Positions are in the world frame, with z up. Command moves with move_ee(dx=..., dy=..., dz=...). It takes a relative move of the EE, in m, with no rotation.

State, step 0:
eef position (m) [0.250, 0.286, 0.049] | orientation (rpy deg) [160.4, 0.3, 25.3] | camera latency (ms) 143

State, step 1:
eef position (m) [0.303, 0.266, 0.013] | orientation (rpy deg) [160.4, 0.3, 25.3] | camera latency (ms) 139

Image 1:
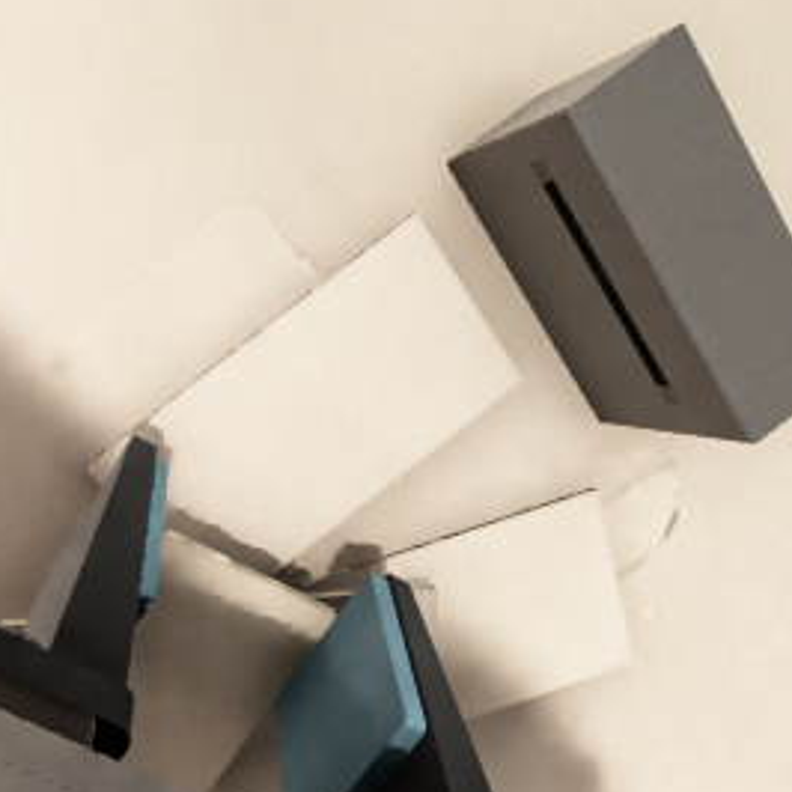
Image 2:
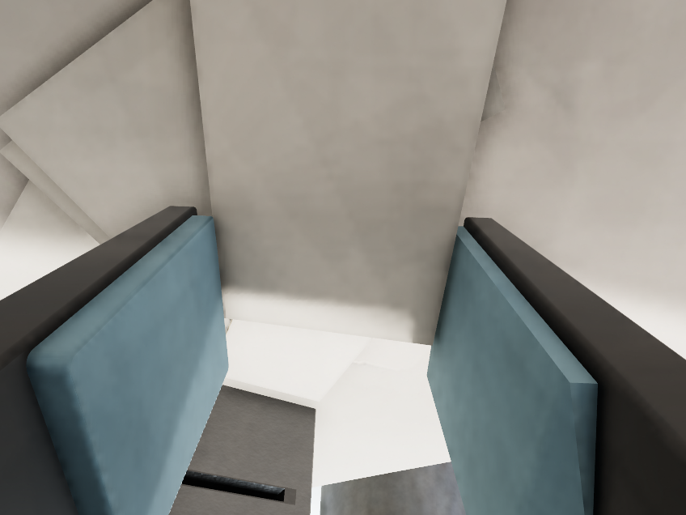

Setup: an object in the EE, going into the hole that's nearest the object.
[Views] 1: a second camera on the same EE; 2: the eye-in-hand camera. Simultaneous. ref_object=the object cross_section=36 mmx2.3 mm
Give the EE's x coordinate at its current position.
0.303 m
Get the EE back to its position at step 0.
move_ee(dx=-0.053, dy=0.020, dz=0.036)
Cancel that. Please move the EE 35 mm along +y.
move_ee(dx=0.000, dy=0.035, dz=0.000)
